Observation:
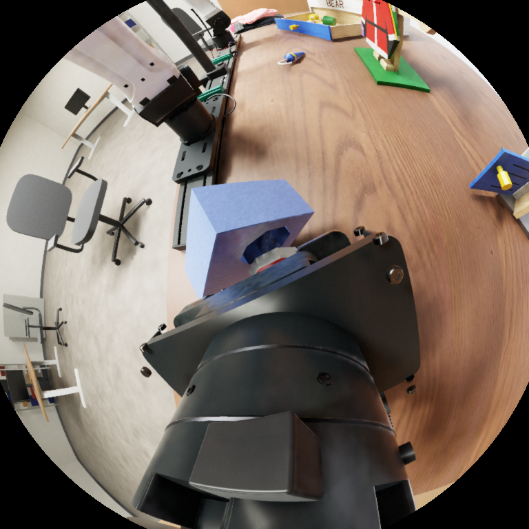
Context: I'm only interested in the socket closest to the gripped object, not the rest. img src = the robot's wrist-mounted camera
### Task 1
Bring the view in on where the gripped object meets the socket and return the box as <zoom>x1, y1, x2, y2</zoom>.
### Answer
<zoom>200, 200, 310, 310</zoom>
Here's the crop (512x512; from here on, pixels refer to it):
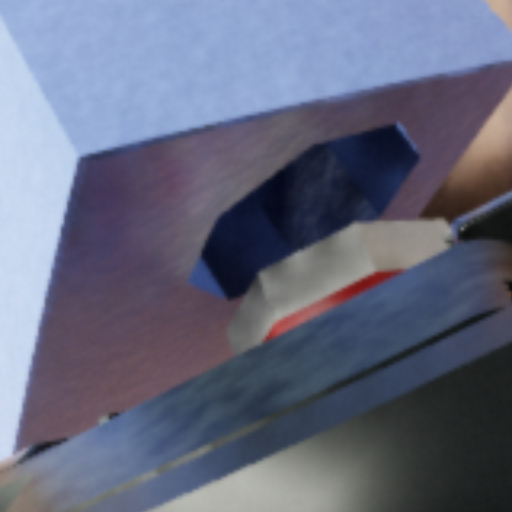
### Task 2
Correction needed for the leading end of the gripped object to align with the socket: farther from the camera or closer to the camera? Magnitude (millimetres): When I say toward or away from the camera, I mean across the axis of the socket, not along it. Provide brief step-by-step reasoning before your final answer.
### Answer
Leading end at [350, 292], socket at [308, 217]
Gap along the axis ≈ 11.5 mm
Pushed straight in, it lands at [313, 239]
Its miss has a component of 21.1 px farther from the camera
Scale that way ≈ 2.19 px/mm
Offset = 21.1 / 2.19 = 9.6 mm
Answer: closer, 9.6 mm
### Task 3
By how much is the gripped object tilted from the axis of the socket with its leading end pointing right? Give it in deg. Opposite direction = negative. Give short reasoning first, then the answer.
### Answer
Leading end at [350, 292]
10 mm back along its center line: [370, 343]
If it were straight, that would be at [382, 340]
The difference has a component of 11.6 px left
At about 6.11 px/mm, that's 11.6 / 6.11 = 1.9 mm
Its back end leans asin(1.9 / 10) = 11° that way, so its leading end points right
Answer: 11
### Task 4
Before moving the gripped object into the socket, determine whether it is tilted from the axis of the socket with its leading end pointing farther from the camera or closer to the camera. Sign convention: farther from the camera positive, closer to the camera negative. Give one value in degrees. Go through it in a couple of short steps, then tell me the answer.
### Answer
If it were straight, the gripped object would be seen about 73° from end-on
It's seen about 63° from end-on
Its back end leans 73 - 63 = 10° closer to the camera, so its leading end points farther from the camera
Answer: 10
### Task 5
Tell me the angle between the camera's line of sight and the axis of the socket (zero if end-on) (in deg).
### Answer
68 degrees
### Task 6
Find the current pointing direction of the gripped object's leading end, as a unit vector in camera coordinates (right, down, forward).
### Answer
[-0.31, -0.83, 0.46]
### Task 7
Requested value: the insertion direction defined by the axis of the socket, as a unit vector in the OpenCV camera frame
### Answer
[-0.52, -0.79, 0.31]
